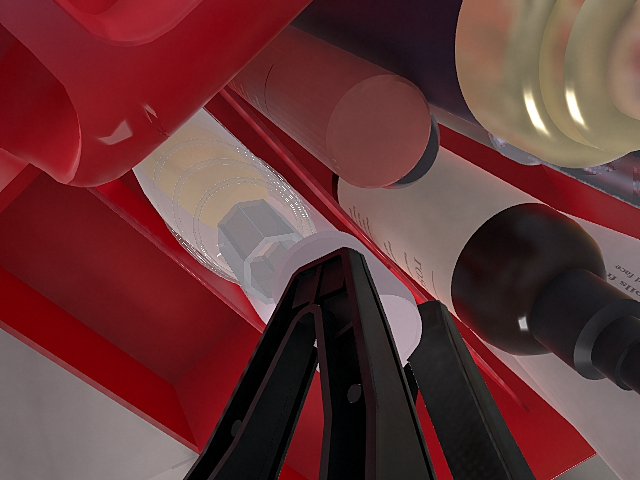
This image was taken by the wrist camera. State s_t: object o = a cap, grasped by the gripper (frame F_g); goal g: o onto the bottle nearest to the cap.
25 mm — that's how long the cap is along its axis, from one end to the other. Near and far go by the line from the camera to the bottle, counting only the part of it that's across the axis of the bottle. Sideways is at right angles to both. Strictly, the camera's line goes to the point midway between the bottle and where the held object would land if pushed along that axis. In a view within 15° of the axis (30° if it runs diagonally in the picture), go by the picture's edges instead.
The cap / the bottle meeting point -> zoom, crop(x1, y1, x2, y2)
crop(260, 190, 440, 370)
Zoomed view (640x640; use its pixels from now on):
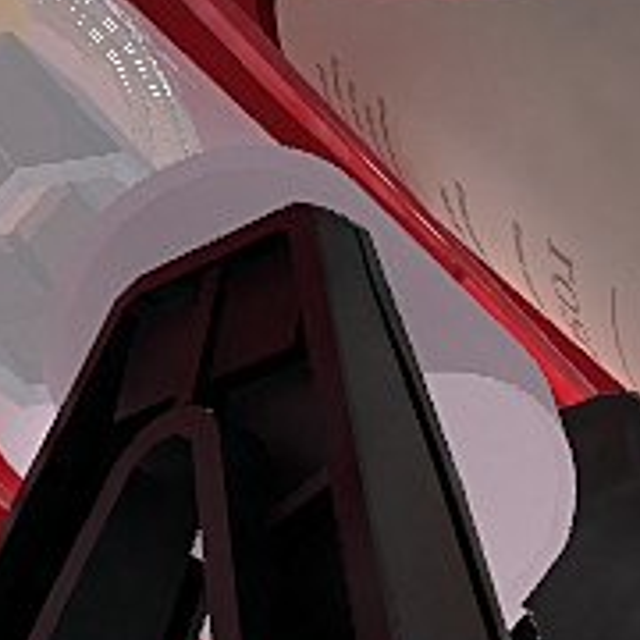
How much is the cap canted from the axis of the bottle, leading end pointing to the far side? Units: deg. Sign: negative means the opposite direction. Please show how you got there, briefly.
Leading end at (219, 315)
10 mm back along its center line: (293, 406)
If it were straight, that would be at (293, 399)
The difference has a component of 5.9 px to the far side
At about 15.09 px/mm, that's 5.9 / 15.09 = 0.4 mm
Its rear end leans asin(0.4 / 10) = 2° that way, so its leading end points to the near side
Answer: -2
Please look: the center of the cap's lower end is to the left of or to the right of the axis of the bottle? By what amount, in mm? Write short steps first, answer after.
Leading end at (219, 315), bottle at (71, 282)
Gap along the axis ≈ 9.7 mm
Pushed straight on, it lands at (156, 242)
Its miss has a component of 90.6 px right
Scale that way ≈ 17.16 px/mm
Offset = 90.6 / 17.16 = 5.3 mm
Answer: right, 5.3 mm
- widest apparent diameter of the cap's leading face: 380 px
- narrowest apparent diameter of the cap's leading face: 299 px
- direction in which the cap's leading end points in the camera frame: [-0.38, -0.44, 0.81]
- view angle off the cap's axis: 38 degrees
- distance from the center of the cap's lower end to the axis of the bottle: 5.5 mm
